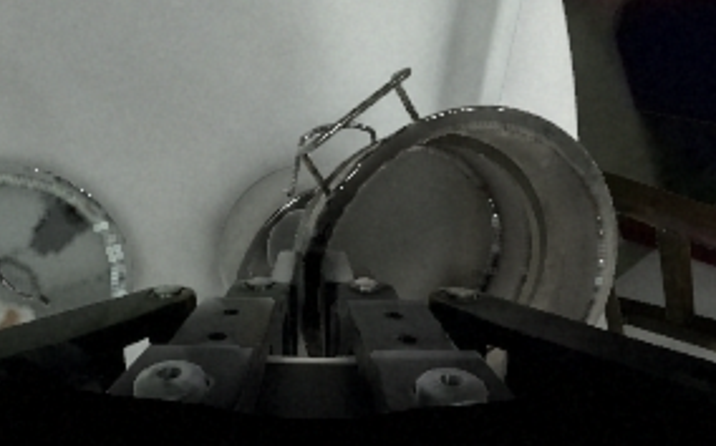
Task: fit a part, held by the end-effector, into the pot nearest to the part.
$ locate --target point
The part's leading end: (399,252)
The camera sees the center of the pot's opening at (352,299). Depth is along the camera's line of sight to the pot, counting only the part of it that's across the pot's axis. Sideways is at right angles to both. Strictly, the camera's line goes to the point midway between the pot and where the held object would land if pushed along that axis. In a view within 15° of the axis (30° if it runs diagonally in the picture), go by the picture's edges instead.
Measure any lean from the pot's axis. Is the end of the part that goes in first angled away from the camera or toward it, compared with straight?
away

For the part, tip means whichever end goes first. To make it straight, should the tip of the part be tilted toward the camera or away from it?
The tip should be tilted 5° toward the camera.

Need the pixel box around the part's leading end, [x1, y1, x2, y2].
[294, 140, 497, 349]

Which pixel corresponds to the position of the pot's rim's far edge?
(424,351)

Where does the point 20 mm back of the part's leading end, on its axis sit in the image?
(423,266)

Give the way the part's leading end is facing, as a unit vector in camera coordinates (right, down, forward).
[-0.20, -0.30, 0.93]

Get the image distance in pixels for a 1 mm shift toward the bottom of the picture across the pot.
2.5

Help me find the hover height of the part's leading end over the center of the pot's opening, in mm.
9.5 mm

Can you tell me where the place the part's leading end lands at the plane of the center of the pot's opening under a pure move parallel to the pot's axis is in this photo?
(388,245)

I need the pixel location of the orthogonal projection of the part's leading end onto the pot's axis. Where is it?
(362,308)
